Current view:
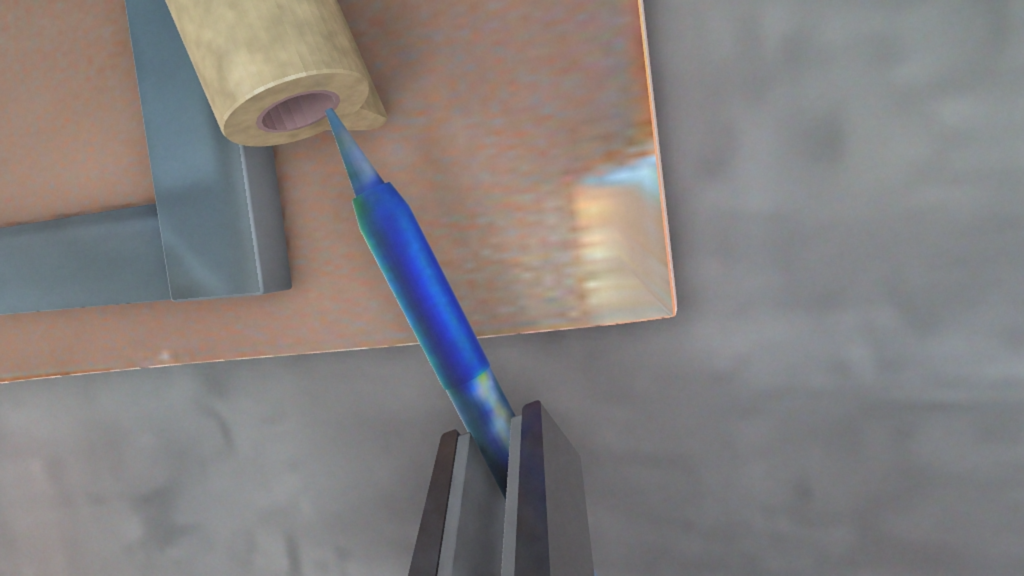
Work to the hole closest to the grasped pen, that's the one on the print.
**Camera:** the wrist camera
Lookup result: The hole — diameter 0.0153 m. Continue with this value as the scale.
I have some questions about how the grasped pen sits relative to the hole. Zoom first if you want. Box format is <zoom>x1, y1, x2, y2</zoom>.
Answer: <zoom>140, 0, 430, 290</zoom>
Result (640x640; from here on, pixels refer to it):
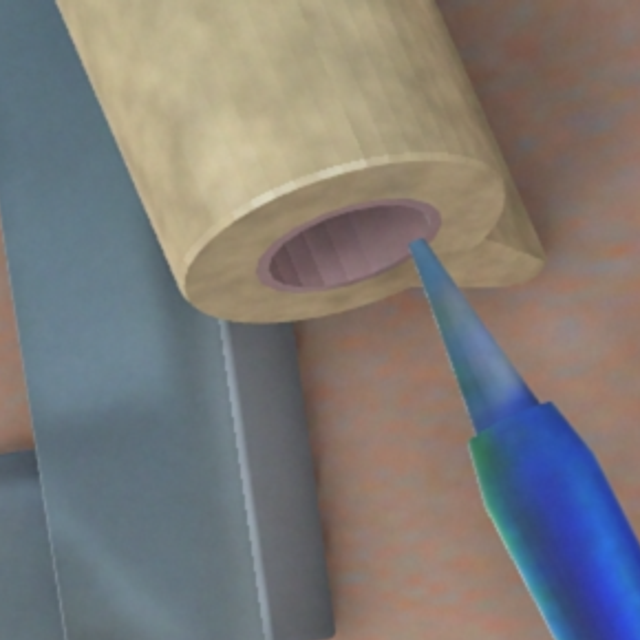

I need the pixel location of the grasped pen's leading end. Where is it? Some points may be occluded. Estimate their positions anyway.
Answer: (416, 242)

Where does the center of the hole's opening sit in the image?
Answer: (351, 247)

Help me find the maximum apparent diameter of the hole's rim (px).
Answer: 167 px

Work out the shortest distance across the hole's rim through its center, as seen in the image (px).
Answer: 66 px

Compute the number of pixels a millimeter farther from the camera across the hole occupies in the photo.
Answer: 4.3

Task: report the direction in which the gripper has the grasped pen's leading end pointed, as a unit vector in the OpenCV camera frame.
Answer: [-0.44, -0.89, -0.12]

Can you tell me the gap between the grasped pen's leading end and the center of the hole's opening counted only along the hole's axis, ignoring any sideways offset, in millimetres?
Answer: 2.5 mm

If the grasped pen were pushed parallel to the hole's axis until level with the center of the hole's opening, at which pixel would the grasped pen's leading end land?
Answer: (405, 217)

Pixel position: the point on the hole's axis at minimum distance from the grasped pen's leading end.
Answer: (361, 272)

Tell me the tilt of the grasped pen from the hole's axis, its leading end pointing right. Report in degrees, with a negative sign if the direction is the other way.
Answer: -4

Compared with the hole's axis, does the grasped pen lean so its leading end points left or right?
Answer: Left

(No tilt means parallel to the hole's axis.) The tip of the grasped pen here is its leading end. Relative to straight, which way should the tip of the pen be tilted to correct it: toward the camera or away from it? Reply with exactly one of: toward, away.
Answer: away

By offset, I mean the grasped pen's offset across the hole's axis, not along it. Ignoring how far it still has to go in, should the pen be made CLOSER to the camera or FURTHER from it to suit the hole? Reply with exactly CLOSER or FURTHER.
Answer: FURTHER

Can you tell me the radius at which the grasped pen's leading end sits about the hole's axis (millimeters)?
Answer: 6.2 mm
